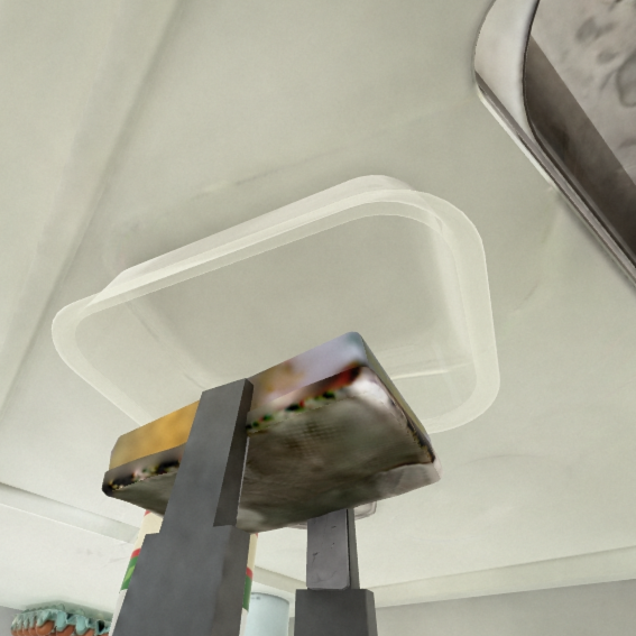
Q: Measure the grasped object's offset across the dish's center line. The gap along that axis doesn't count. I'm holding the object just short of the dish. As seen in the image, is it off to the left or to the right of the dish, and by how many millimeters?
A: To the right, 4.5 mm

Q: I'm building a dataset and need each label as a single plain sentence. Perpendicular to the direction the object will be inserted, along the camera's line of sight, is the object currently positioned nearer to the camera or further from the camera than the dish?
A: It is positioned nearer to the camera.

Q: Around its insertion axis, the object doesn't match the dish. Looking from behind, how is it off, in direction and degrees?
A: Counter-clockwise by 6°

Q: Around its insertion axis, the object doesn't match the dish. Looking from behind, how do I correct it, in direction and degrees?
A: Clockwise by 6°

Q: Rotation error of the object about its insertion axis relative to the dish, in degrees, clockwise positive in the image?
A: -6

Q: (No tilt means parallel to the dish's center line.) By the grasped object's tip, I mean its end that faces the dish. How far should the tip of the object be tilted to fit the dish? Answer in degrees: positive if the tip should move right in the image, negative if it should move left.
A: +9°

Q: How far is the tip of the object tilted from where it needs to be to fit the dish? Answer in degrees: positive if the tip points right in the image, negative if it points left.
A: -9°
